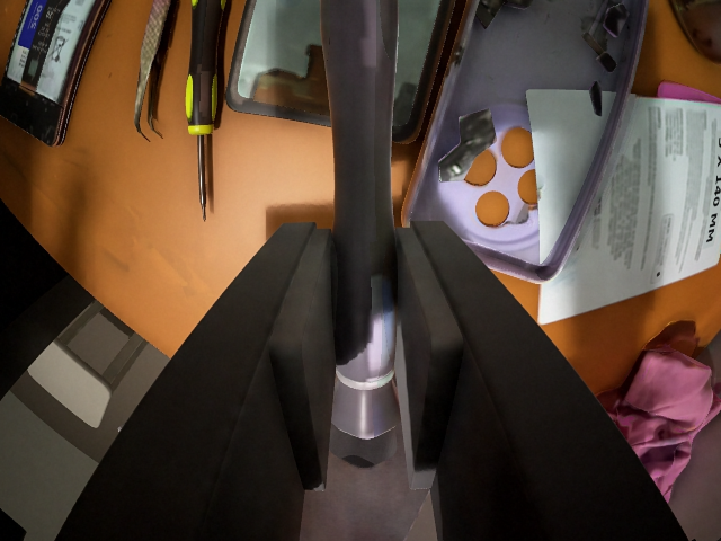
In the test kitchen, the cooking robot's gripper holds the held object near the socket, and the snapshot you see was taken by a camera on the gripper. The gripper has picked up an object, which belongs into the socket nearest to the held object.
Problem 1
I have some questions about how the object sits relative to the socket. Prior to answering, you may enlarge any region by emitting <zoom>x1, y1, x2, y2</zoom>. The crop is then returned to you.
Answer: <zoom>220, 130, 580, 490</zoom>
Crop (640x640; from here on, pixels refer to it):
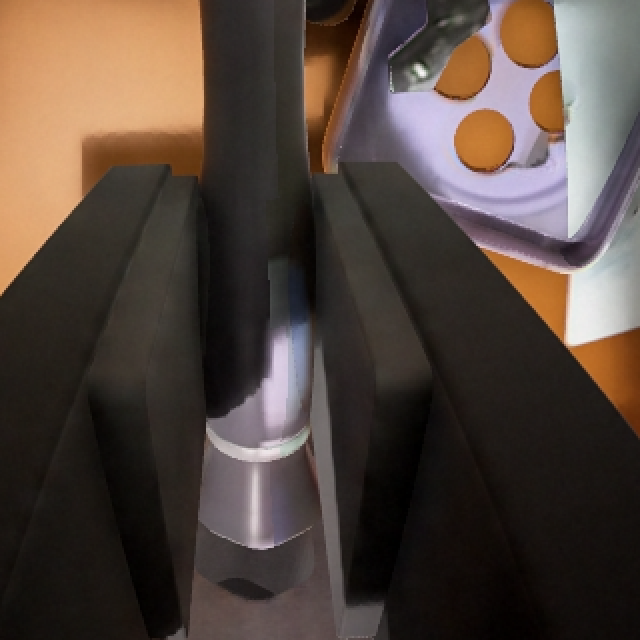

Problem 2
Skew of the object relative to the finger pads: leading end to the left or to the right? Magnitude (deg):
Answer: 0°

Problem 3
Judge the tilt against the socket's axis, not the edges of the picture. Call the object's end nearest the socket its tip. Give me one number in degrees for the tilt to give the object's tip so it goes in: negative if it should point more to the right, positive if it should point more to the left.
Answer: +8°

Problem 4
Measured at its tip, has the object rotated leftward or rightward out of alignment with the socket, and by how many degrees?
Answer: Rightward, 8°

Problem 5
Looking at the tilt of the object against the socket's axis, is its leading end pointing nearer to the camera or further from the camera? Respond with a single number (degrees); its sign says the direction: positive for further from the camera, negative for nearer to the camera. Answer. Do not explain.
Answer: -1

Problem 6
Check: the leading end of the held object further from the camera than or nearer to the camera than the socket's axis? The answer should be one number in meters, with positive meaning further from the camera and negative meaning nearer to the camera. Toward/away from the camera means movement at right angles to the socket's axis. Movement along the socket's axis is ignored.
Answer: -0.0005
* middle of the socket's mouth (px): (253, 546)
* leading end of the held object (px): (259, 504)
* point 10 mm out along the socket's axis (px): (261, 506)
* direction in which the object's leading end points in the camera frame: [0.02, 0.91, 0.41]
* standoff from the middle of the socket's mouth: 0.0110 m
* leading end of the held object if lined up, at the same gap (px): (262, 502)
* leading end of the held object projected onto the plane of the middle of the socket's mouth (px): (250, 548)
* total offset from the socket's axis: 0.0006 m
